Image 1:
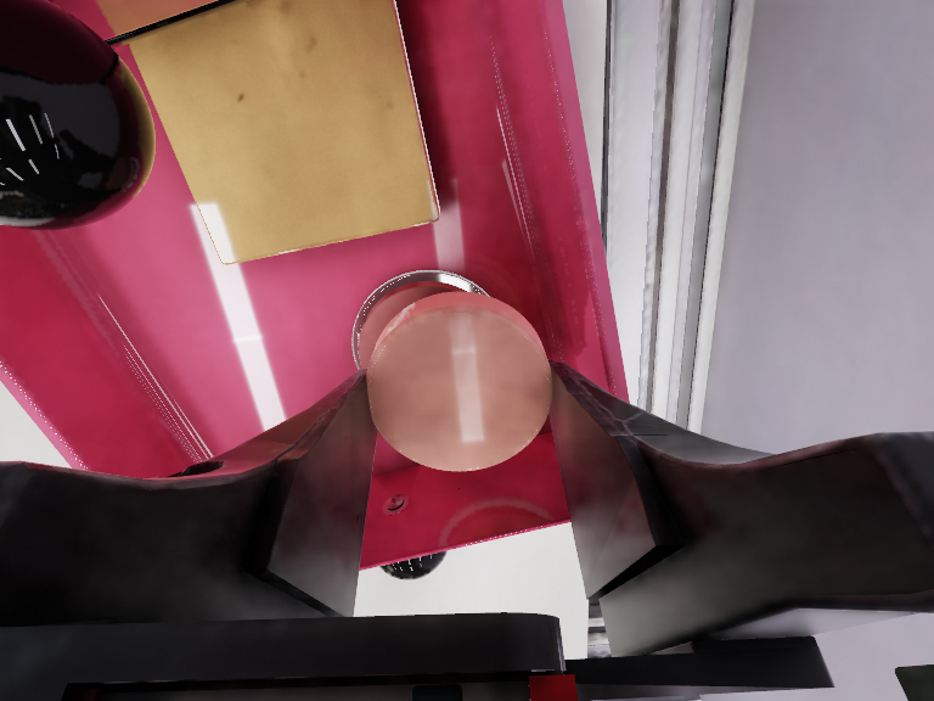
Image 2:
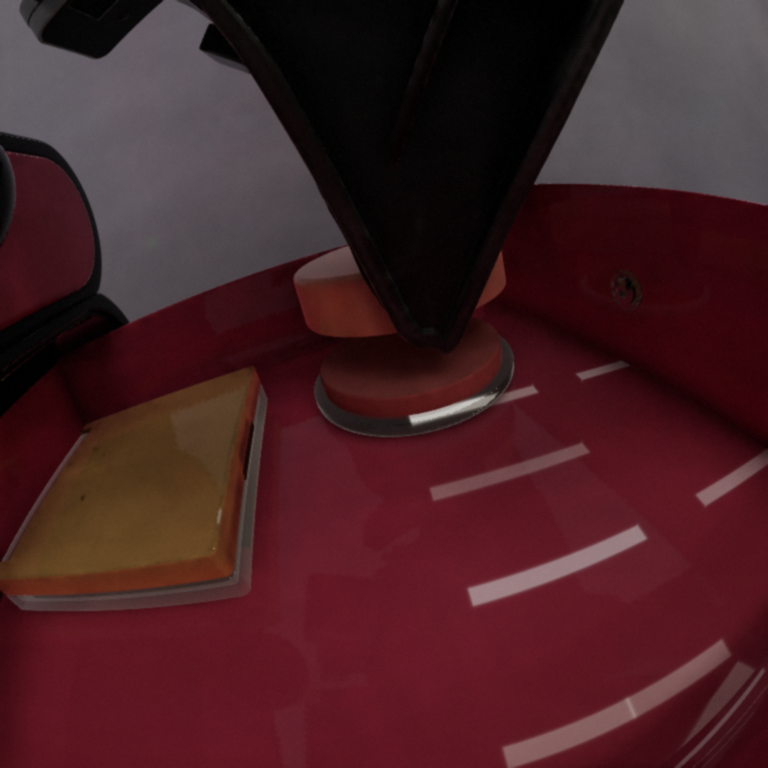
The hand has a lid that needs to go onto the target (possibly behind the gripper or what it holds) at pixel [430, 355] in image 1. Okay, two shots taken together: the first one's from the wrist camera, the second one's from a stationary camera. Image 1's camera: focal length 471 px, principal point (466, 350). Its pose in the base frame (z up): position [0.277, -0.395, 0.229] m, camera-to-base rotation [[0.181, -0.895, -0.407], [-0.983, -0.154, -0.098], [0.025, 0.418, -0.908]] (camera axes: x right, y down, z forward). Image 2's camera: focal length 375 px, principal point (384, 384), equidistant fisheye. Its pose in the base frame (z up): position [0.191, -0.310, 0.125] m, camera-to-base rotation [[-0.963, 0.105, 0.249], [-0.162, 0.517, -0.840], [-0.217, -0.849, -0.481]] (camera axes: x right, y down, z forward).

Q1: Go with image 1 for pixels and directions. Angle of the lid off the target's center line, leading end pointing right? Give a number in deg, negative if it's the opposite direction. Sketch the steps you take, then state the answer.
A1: Leading end at (459, 375)
10 mm back along its center line: (459, 391)
If it were straight, that would be at (459, 391)
The difference has a component of 0.3 px left
At about 3.34 px/mm, that's 0.3 / 3.34 = 0.1 mm
Its rear end leans asin(0.1 / 10) = 1° that way, so its leading end points right
=> +1
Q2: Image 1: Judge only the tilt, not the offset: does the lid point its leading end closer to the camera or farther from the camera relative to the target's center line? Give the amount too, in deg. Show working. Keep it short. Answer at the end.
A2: If it were straight, the lid would be seen about 28° from end-on
It's seen about 27° from end-on
Its rear end leans 28 - 27 = 1° closer to the camera, so its leading end points farther from the camera
=> Farther, 1°
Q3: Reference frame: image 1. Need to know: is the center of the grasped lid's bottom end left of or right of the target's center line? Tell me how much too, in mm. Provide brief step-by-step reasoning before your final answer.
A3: Leading end at (459, 375), target at (430, 355)
Gap along the axis ≈ 11.5 mm
Pushed straight on, it lands at (459, 360)
Its miss has a component of 29.1 px right
Scale that way ≈ 2.95 px/mm
Offset = 29.1 / 2.95 = 9.9 mm
=> Right, 9.9 mm
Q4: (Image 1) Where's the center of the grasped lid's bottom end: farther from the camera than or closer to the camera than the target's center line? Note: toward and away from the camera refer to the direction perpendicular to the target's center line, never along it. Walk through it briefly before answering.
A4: Image 1: leading end at (459, 375), target at (430, 355)
Image 2: leading end at (404, 293), target at (407, 345)
Let g be the gap along the axis, d the offset away from image 1's camera, and s the offset to the right in image 1
s ≈ 9.9 mm
In image 1 it looks 5.6 mm out along the axis: 0.43 g + 0.9 d - 0.06 s = 5.6
In image 2 it looks 14.5 mm out along the axis: 0.91 g - 0.03 d + 0.4 s = 14.5
Solving: g = 11.6 mm, d = 1.3 mm
=> Farther
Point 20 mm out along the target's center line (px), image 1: (427, 383)
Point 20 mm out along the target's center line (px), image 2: (391, 272)
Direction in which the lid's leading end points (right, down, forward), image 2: [0.23, 0.84, 0.49]
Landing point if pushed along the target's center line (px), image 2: (412, 330)
